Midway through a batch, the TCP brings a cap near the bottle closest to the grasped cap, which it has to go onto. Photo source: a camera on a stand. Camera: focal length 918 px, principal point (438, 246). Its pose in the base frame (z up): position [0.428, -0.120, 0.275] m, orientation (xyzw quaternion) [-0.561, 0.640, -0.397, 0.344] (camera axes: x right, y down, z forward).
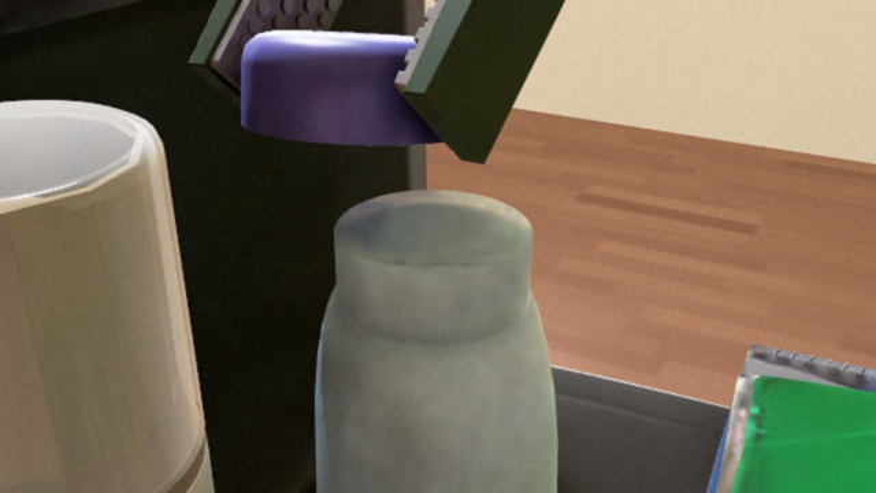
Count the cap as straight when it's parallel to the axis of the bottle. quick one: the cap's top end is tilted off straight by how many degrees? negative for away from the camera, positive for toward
-12°

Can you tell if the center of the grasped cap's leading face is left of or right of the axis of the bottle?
Left

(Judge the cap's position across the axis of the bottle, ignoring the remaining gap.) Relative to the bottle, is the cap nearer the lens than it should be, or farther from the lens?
Farther

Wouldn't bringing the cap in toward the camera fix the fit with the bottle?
Yes

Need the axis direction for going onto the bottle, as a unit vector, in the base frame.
[0.00, 0.00, -1.00]

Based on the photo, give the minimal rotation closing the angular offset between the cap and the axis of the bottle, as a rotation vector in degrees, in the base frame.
[-4, -12, 0]

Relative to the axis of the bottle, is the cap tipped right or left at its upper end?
Right

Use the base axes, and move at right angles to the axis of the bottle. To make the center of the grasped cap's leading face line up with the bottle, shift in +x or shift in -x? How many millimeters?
-x, 10 mm

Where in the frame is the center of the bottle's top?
(433, 228)

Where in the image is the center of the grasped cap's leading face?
(354, 128)

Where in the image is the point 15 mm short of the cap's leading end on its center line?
(357, 48)

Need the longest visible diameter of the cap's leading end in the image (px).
224 px

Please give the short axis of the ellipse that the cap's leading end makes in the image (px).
30 px

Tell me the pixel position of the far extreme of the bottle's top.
(429, 189)

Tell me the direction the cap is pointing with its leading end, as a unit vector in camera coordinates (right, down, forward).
[-0.05, 0.97, 0.25]

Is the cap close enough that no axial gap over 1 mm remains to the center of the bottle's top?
No

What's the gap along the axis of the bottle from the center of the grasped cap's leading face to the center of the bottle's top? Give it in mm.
17 mm

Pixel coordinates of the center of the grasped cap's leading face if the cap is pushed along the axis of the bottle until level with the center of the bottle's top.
(357, 210)
